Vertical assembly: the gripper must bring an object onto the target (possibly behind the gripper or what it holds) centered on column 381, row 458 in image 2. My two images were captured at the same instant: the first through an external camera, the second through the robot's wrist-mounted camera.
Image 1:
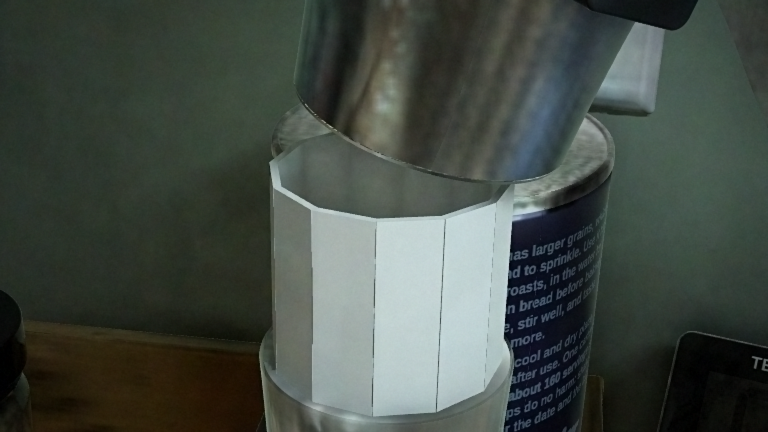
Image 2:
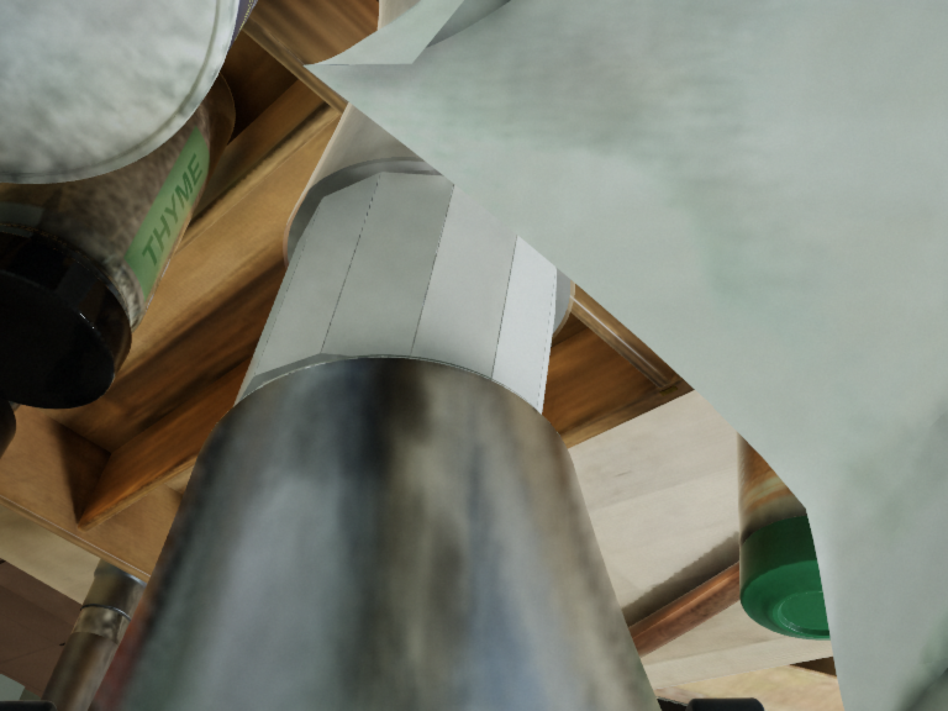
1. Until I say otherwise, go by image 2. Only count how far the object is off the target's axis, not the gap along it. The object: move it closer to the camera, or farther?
Farther
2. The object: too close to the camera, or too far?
Too close
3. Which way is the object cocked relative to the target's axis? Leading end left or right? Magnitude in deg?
Left, 9°
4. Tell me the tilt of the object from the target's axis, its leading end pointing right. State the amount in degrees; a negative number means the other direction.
-9
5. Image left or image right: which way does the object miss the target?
Image right
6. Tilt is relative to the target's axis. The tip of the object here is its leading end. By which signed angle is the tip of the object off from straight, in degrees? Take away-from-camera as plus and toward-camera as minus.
+12°
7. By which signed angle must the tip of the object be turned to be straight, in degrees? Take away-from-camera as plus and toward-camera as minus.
-12°
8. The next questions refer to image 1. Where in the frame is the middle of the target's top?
(391, 170)
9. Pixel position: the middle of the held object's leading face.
(429, 113)
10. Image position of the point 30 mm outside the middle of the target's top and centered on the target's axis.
(395, 1)
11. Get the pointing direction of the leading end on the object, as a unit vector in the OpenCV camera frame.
[-0.26, 0.85, 0.45]
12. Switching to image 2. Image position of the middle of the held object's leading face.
(387, 501)
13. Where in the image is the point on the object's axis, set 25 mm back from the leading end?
(382, 670)
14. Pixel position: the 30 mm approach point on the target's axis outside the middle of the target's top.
(329, 660)
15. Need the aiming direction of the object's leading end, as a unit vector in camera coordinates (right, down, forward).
[-0.04, -0.62, 0.78]
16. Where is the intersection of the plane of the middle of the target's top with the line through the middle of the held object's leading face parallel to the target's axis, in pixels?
(403, 437)
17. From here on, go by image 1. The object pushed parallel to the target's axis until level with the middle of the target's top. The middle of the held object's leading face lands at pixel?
(427, 169)
